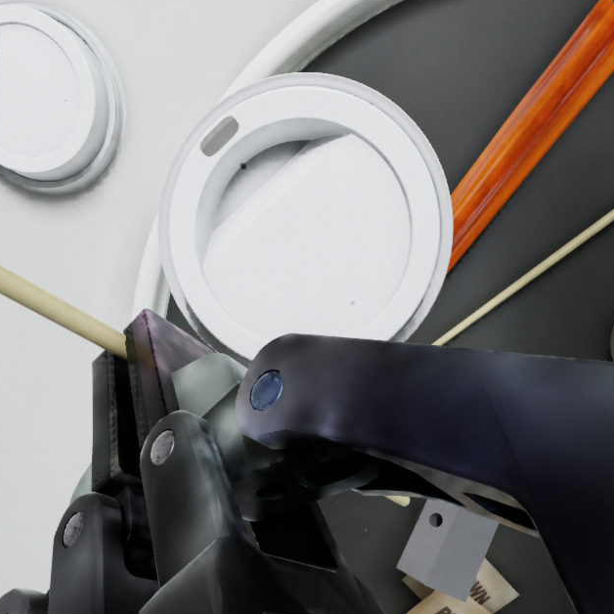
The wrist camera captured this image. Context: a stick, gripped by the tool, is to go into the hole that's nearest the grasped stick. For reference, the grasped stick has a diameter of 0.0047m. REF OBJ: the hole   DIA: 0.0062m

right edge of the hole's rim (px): [442, 518]
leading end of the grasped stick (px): [405, 500]
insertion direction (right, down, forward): [0.60, 0.46, 0.65]
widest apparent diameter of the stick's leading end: 11 px
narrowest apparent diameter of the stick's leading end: 10 px
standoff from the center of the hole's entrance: 21 mm
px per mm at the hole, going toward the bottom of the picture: 2.3
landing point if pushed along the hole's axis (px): [426, 514]
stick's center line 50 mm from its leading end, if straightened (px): [340, 457]
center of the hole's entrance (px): [435, 520]
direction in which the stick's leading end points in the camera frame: [0.59, 0.41, 0.69]
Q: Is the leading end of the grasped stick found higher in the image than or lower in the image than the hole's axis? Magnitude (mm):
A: higher, 3 mm
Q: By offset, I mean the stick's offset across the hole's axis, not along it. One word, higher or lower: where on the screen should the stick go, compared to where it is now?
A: lower
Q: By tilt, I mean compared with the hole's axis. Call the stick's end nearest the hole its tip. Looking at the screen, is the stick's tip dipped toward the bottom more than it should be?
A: No
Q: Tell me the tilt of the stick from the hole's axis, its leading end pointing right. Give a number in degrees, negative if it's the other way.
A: 0
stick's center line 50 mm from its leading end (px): [342, 466]
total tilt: 4°
